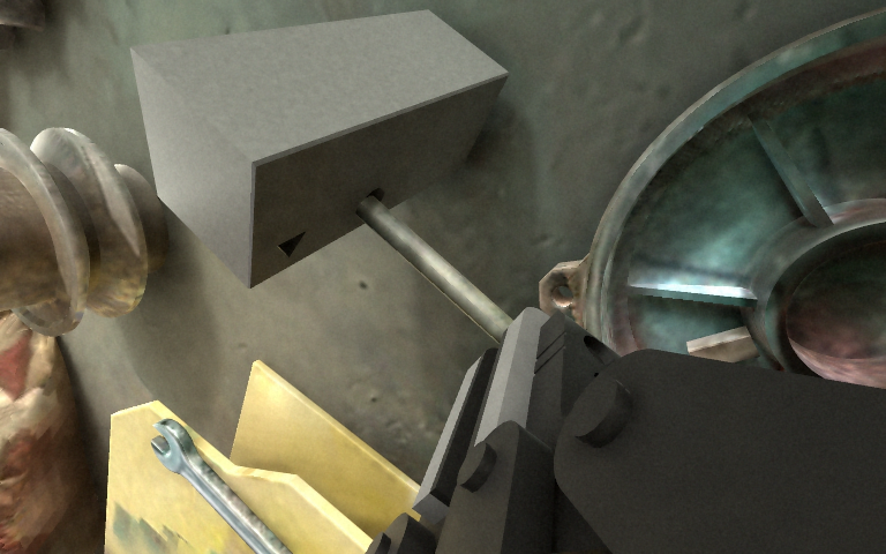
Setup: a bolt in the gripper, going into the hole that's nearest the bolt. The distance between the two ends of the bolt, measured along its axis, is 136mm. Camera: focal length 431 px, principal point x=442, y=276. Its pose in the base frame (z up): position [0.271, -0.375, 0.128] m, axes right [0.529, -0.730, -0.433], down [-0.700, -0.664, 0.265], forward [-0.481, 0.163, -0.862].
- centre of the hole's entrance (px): x=371, y=202
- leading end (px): x=364, y=205
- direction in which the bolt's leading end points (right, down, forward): [-0.74, -0.66, 0.14]
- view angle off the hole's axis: 67°
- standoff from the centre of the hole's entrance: 1.3 mm
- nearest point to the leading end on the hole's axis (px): x=375, y=205
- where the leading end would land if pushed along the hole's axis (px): x=360, y=202
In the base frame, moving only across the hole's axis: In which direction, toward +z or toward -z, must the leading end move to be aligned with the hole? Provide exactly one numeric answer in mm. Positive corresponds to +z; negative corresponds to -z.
-4.8
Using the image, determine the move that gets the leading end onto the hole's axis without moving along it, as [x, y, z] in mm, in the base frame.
[-0.7, 0.0, -4.8]
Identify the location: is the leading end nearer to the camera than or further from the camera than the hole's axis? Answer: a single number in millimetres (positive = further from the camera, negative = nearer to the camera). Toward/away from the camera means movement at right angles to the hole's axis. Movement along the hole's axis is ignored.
-4.6
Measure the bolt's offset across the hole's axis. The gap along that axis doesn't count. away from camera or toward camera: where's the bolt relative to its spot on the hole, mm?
toward camera, 4.6 mm
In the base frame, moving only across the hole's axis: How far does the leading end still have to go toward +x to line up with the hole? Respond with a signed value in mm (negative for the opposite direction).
-0.7
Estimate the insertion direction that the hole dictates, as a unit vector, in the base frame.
[0.00, 1.00, 0.00]
